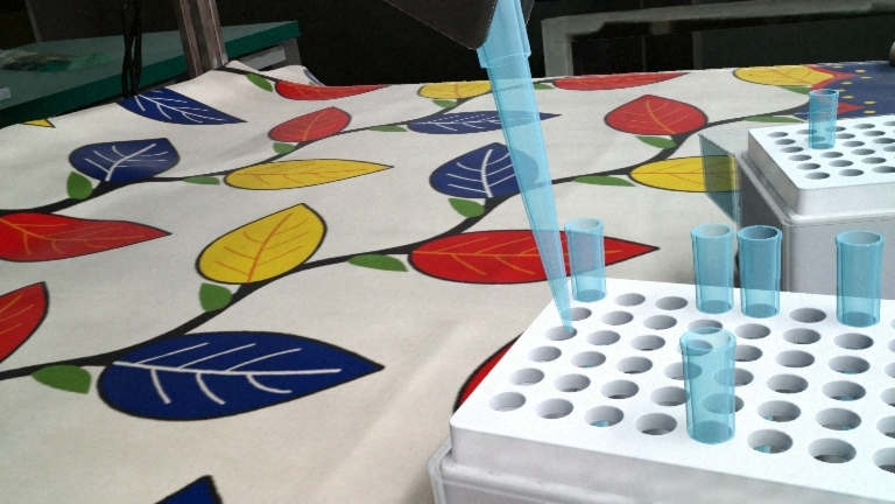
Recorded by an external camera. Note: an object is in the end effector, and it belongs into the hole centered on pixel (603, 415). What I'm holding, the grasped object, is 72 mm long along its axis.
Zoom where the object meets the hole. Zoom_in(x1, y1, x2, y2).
zoom_in(460, 130, 830, 500)
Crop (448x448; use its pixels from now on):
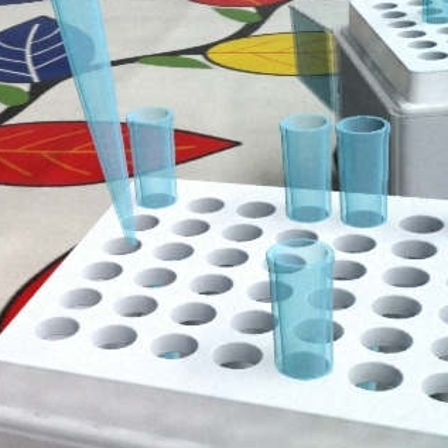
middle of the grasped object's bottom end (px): (132, 243)
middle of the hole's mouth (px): (173, 345)
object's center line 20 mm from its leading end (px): (104, 125)
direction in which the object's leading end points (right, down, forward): [0.25, 0.91, 0.34]
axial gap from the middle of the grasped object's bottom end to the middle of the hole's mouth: 20 mm
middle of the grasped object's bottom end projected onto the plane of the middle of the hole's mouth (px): (141, 354)
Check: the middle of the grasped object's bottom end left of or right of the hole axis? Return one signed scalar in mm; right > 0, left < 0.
-5
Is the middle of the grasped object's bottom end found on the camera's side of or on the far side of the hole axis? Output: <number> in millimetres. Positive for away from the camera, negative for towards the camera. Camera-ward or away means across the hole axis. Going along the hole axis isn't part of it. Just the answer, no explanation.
-2
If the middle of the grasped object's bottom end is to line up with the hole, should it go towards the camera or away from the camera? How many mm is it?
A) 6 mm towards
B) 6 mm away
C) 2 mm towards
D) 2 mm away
D
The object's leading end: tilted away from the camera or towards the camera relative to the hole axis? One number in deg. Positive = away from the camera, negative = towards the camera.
0
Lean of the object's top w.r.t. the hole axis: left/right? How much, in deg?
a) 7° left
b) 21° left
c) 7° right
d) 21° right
a
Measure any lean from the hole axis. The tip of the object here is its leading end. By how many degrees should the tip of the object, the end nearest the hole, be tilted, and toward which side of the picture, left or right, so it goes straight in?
7° to the left
